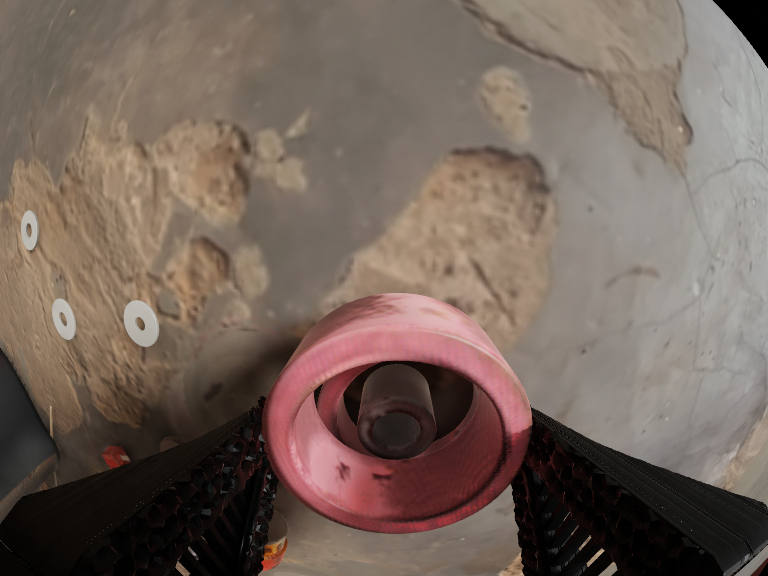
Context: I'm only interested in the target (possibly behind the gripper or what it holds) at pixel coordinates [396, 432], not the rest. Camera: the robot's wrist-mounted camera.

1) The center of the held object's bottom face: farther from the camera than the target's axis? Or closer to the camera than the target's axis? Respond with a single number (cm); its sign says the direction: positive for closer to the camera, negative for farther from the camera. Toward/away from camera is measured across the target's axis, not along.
1.65
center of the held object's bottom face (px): (396, 397)
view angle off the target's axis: 37°
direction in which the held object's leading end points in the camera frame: [0.03, -0.23, 0.97]
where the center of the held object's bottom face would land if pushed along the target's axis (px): (396, 393)
